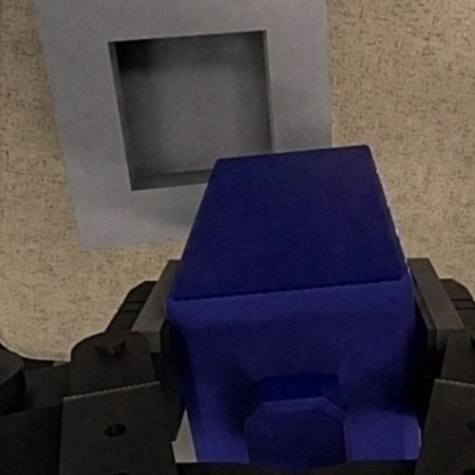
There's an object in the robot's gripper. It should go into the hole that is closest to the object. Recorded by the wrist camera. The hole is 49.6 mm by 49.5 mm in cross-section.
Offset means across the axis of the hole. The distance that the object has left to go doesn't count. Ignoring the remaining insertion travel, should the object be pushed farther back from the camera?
No.
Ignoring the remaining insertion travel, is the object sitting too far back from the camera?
Yes.
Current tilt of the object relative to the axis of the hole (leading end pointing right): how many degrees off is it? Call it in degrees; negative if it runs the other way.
+8
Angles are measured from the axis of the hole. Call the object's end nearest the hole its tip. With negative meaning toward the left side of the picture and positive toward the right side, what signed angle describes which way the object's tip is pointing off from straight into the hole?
+8°
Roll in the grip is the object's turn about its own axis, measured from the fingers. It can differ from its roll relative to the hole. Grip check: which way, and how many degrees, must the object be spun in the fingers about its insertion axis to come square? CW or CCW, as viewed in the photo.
CW 6°
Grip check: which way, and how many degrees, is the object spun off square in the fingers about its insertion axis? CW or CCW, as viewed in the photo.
CCW 6°
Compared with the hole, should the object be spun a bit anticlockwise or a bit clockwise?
clockwise
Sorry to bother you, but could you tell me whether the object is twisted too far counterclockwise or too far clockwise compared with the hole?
Counterclockwise
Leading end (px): (300, 221)
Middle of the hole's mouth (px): (197, 112)
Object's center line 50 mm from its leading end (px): (300, 312)
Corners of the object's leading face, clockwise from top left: (214, 158), (369, 143), (379, 279), (236, 293)
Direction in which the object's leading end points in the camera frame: [-0.02, -0.36, 0.93]
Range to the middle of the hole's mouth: 22.0 cm
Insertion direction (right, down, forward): [-0.16, -0.33, 0.93]
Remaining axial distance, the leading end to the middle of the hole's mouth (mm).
Can't tell exactly when looking along the axis: roughly 24 to 47 mm. A side view would settle it.
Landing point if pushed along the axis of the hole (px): (286, 183)
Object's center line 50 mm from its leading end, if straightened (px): (331, 305)
